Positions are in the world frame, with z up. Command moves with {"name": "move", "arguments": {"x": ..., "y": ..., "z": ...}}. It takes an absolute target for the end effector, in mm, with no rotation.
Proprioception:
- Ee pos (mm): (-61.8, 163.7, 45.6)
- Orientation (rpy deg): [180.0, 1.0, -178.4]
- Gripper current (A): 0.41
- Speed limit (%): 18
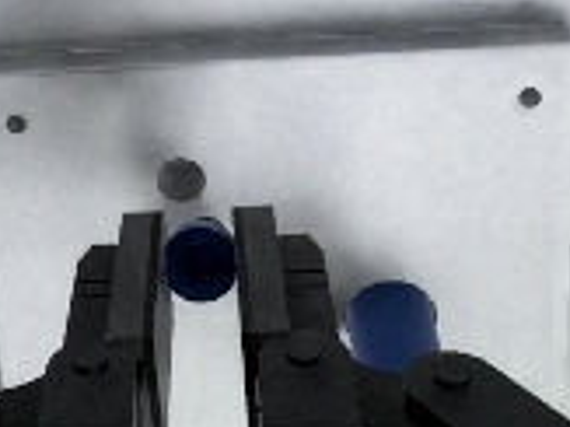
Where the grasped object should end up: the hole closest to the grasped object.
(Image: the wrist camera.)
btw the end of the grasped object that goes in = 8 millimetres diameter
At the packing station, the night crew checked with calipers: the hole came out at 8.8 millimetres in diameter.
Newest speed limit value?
18%
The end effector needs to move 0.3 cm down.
{"name": "move", "arguments": {"x": -61.8, "y": 163.7, "z": 42.6}}
